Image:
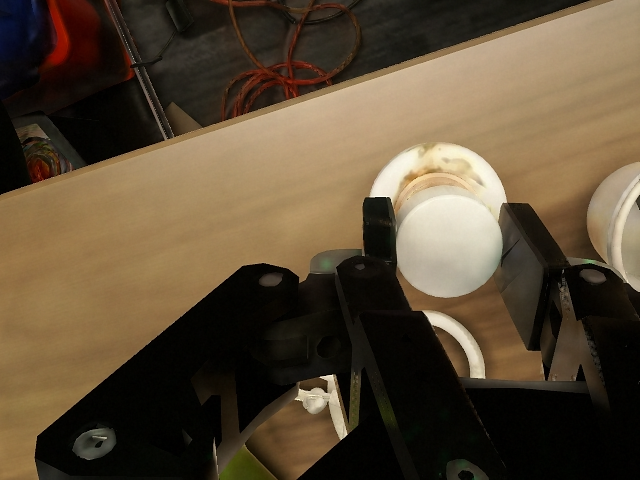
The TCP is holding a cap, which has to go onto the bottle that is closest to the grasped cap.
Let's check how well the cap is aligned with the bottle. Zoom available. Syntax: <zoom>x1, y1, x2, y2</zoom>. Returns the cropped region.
<zoom>360, 170, 520, 330</zoom>
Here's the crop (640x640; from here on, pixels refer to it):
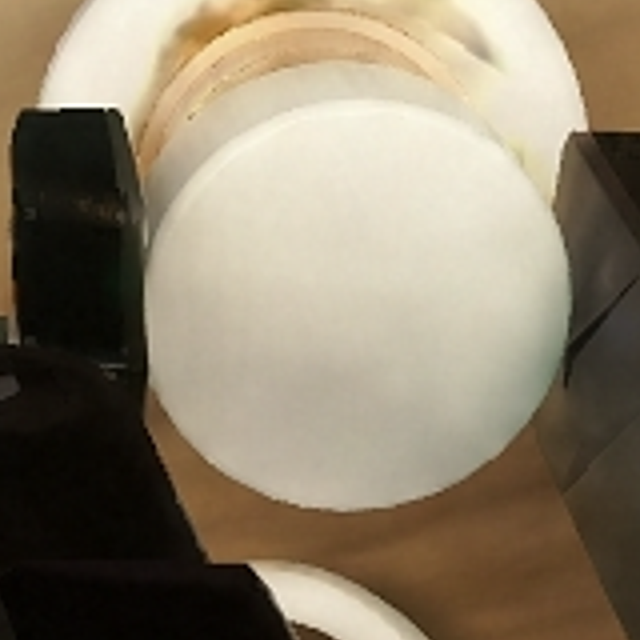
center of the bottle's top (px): (318, 203)
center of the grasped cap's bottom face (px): (329, 265)
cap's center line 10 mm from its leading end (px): (352, 306)
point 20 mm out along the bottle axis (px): (329, 243)
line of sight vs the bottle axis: 7 deg
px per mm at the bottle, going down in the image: 14.5
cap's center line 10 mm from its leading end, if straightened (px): (336, 288)
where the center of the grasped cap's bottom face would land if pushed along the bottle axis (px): (325, 246)
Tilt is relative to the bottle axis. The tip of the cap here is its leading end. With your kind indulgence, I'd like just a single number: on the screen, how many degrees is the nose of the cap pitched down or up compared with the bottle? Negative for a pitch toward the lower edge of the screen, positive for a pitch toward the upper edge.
+6°
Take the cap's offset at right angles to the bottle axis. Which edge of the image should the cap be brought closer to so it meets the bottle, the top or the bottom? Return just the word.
top
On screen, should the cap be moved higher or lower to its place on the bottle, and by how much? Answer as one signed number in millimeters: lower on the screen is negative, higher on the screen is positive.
+3.0 mm
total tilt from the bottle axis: 9 deg
